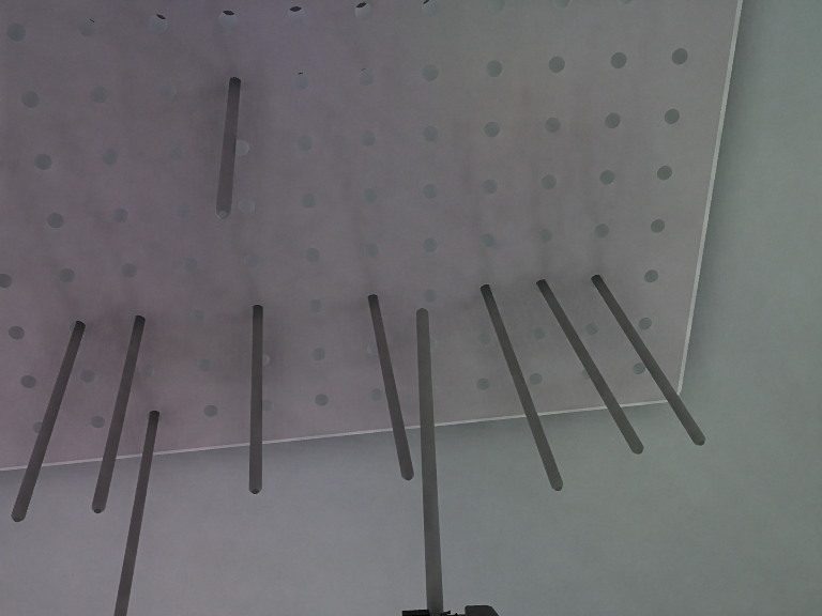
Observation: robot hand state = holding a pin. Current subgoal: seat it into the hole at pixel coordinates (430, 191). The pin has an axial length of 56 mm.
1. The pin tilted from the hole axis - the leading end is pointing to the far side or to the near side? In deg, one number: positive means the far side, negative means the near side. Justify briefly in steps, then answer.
Leading end at (422, 310)
30 mm back along its center line: (430, 491)
If it were straight, that would be at (461, 446)
The difference has a component of 38.6 px to the far side
At about 7.04 px/mm, that's 38.6 / 7.04 = 5.5 mm
Its back end leans asin(5.5 / 30) = 11° that way, so its leading end points to the near side
So: -11
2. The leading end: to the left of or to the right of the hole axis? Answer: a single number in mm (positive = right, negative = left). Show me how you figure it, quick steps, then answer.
Leading end at (422, 310), hole at (430, 191)
Gap along the axis ≈ 32.7 mm
Pushed straight in, it lands at (393, 212)
Its miss has a component of 41.2 px left
Scale that way ≈ 6.12 px/mm
Offset = 41.2 / 6.12 = 6.7 mm
So: -6.7
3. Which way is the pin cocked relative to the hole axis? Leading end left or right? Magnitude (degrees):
10° right
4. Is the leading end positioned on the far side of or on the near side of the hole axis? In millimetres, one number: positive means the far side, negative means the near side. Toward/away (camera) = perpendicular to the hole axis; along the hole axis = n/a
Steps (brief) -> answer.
Leading end at (422, 310), hole at (430, 191)
Gap along the axis ≈ 32.7 mm
Pushed straight in, it lands at (393, 212)
Its miss has a component of 8.2 px to the far side
Scale that way ≈ 5.59 px/mm
Offset = 8.2 / 5.59 = 1.5 mm
So: 1.5
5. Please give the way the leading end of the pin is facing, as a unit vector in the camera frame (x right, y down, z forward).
[-0.02, -0.68, 0.74]
